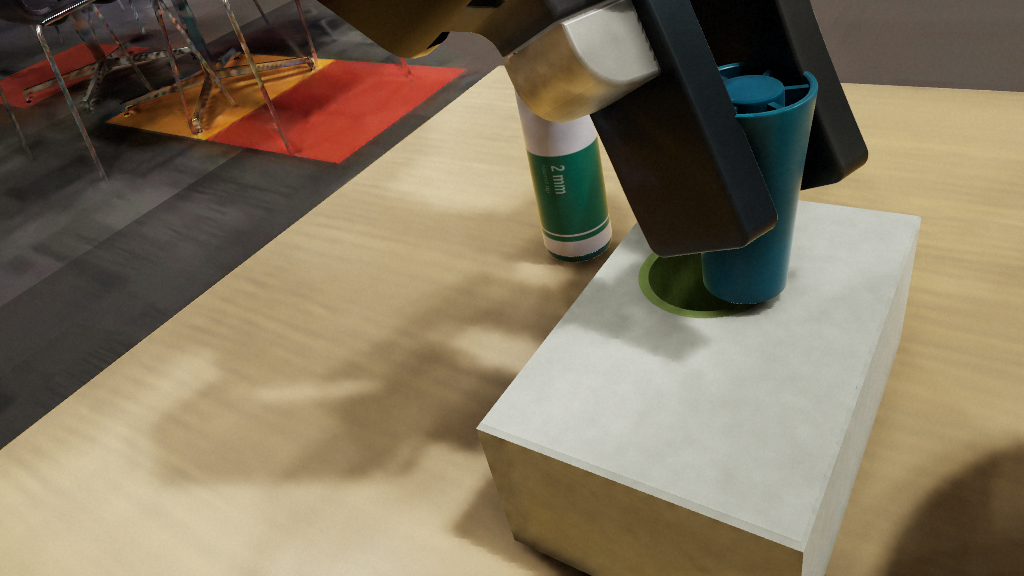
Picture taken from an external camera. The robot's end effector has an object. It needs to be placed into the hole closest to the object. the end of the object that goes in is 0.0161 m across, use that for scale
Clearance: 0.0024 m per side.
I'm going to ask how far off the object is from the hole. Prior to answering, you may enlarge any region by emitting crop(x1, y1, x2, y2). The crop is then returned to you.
crop(500, 50, 920, 470)
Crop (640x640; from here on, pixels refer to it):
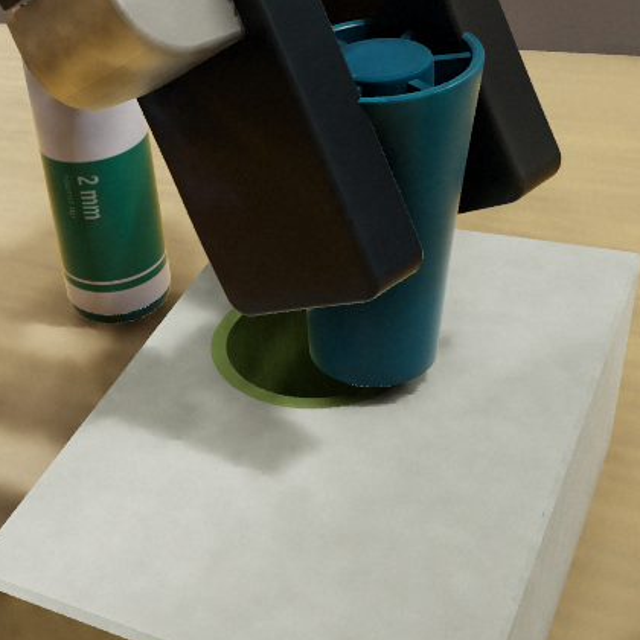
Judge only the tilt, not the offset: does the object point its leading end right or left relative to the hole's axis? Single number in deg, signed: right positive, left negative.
-1
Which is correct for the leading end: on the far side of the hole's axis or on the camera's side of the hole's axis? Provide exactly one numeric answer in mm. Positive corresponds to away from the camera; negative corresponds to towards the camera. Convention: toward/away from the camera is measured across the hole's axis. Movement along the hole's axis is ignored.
-5.1
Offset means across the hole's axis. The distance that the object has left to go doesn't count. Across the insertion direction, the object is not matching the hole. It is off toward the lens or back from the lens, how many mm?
Toward the lens, 5.1 mm.
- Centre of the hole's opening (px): (314, 340)
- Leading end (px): (372, 349)
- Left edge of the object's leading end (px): (308, 350)
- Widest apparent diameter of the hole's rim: 181 px
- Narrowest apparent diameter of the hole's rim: 108 px
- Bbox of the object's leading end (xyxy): [309, 312, 437, 389]
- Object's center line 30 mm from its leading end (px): (378, 107)
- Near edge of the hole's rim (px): (314, 398)
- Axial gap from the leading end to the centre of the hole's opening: 2.5 mm
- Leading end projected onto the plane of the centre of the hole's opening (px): (372, 366)
